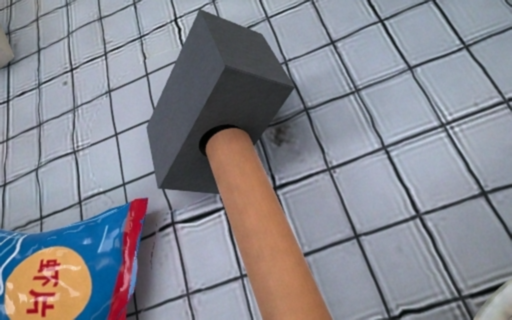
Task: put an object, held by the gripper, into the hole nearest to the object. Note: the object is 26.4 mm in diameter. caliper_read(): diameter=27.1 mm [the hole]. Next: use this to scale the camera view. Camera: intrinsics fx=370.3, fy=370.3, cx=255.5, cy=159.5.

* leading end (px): [227, 144]
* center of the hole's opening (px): [222, 142]
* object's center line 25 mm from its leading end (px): [240, 177]
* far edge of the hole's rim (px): [227, 156]
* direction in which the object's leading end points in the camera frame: [-0.32, -0.72, 0.61]
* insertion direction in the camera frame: [-0.31, -0.72, 0.62]
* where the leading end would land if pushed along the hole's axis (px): [227, 143]
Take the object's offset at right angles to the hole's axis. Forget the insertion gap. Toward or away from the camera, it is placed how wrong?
Too far away from the camera
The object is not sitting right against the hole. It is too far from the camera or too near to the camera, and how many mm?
Too far from the camera, by 2.1 mm.
